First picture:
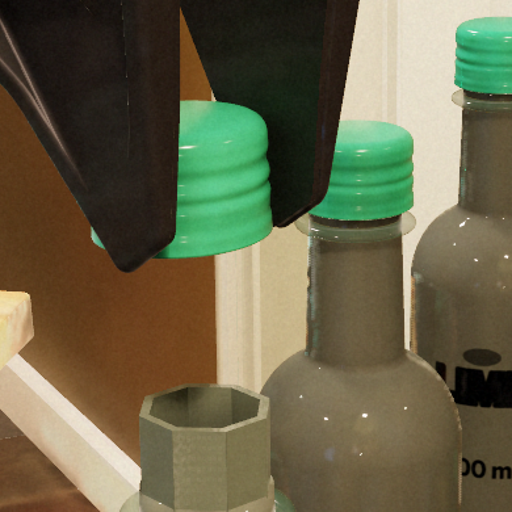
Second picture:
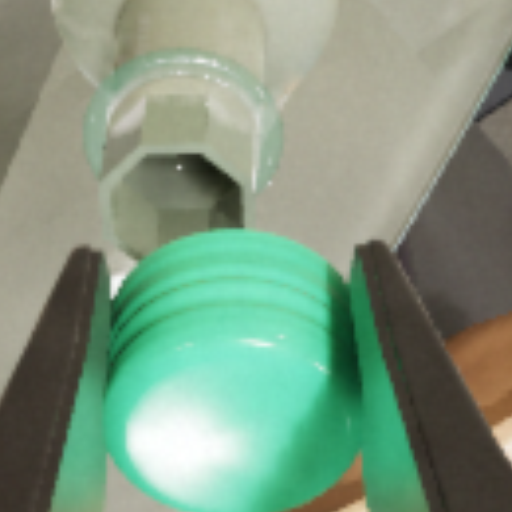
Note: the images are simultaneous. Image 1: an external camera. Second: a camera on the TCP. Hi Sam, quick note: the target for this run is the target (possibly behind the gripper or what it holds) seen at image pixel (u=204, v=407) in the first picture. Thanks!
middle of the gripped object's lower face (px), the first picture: (182, 232)
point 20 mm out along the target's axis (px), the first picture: (202, 279)
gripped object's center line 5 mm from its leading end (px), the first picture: (180, 198)
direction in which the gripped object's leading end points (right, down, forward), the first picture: [0.05, 0.96, 0.28]
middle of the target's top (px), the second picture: (177, 210)
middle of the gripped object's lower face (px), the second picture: (232, 328)
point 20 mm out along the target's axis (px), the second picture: (169, 308)
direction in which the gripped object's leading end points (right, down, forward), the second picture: [0.01, -0.37, 0.93]
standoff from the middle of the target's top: 0.0298 m
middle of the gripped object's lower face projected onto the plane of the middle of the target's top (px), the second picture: (235, 176)
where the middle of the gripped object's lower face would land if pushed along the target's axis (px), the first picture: (187, 428)

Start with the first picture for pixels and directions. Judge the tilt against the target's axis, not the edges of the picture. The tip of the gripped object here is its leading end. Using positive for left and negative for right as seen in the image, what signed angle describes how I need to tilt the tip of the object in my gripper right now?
1.6°

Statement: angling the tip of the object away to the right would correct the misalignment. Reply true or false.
false

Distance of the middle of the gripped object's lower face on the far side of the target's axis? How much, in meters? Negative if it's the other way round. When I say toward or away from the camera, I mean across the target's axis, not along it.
-0.0081

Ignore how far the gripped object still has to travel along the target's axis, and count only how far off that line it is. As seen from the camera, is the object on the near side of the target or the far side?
near

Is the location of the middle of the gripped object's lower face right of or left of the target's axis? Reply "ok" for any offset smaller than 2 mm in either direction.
left

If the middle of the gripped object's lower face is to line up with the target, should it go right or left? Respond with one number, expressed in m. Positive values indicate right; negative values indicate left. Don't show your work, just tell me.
0.0027
